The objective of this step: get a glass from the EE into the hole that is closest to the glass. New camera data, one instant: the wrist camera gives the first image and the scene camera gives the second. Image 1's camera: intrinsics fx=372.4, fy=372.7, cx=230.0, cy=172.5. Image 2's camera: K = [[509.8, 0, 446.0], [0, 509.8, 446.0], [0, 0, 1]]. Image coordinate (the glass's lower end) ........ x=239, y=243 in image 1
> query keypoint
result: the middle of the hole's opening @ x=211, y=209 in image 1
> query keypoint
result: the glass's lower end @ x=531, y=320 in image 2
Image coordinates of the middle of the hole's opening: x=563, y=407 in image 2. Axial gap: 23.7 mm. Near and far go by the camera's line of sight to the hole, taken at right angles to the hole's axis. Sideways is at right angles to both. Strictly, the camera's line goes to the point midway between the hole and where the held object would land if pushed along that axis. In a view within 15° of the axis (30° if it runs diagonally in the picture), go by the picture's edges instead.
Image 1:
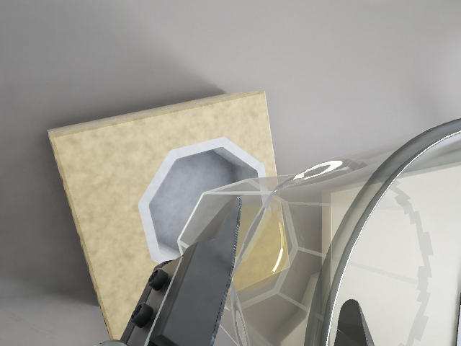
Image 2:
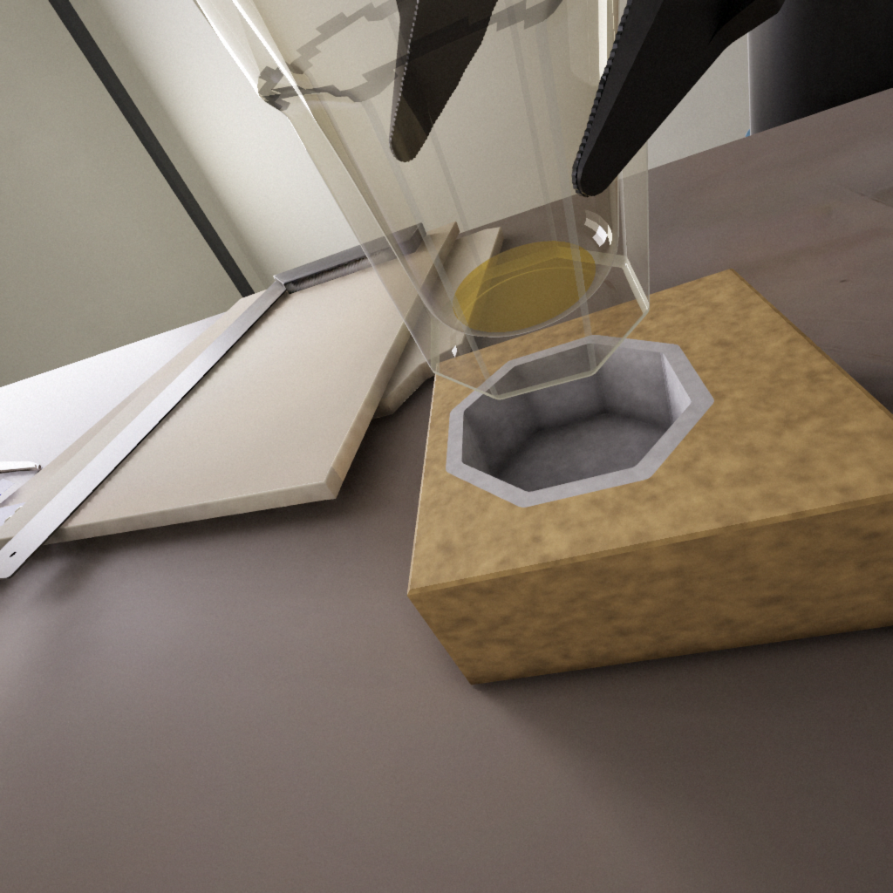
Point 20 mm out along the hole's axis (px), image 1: x=228, y=219
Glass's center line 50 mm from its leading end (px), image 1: x=297, y=265
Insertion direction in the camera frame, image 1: [-0.46, -0.16, 0.87]
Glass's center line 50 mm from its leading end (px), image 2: x=480, y=138
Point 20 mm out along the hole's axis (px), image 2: x=546, y=349
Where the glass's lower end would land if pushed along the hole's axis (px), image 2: x=551, y=386
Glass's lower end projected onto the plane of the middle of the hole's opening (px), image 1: x=218, y=229

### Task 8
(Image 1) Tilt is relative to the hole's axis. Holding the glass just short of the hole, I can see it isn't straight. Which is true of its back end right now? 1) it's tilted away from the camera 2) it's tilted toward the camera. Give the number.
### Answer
2

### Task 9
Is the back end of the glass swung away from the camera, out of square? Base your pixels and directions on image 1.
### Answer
No

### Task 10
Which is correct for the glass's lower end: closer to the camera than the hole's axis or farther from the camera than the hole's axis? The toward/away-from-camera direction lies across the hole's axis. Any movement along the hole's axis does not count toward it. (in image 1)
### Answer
Farther

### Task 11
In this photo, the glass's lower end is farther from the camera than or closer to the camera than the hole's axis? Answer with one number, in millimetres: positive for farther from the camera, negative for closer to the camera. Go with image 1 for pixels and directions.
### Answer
10.6

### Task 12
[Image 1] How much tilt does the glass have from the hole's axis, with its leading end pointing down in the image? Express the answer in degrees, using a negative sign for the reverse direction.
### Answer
6.0

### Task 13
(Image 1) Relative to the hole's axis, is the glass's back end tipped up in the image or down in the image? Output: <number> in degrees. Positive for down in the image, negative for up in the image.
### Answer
-6.0
